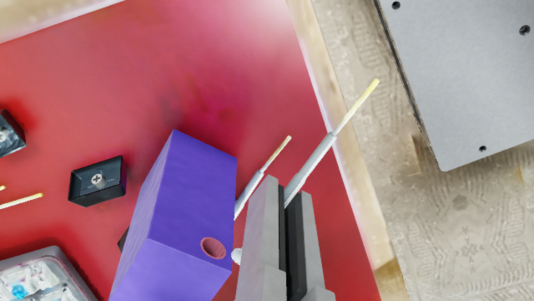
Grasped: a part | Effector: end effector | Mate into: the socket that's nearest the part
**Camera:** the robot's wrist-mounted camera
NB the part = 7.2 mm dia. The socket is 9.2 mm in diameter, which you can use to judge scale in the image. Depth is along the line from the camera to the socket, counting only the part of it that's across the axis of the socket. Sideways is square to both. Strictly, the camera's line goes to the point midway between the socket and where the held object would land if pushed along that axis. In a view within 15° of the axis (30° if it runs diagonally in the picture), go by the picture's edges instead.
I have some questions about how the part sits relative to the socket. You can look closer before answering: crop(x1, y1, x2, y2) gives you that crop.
crop(170, 171, 300, 301)
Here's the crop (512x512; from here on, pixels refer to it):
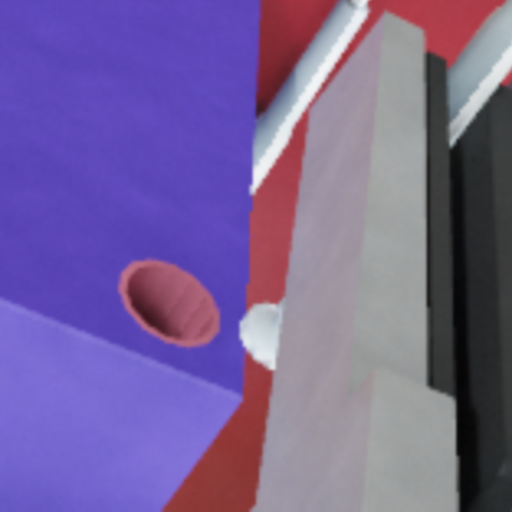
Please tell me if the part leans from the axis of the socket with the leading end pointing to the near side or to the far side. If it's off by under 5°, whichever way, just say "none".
none
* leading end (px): (269, 345)
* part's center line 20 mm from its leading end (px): (378, 203)
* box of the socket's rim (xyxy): [126, 265, 212, 340]
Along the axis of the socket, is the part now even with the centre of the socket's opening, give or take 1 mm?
yes
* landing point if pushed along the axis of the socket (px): (267, 349)
